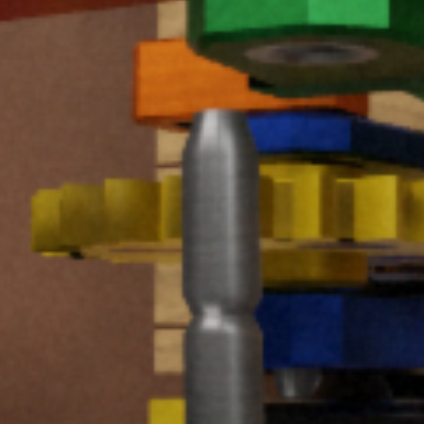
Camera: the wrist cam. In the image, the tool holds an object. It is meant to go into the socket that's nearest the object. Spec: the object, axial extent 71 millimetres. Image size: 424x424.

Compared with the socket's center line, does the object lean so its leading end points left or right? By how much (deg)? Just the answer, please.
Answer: 1 deg left
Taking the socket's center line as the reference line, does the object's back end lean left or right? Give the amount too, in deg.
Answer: 1 deg right
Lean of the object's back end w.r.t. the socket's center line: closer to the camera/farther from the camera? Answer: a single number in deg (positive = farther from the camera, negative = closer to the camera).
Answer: +1
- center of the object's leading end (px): (219, 112)
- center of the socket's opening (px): (311, 52)
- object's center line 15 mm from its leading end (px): (222, 280)
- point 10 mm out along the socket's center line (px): (312, 165)
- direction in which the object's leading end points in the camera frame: [-0.02, -0.99, 0.12]
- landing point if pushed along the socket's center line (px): (219, 56)
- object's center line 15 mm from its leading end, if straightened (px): (219, 280)
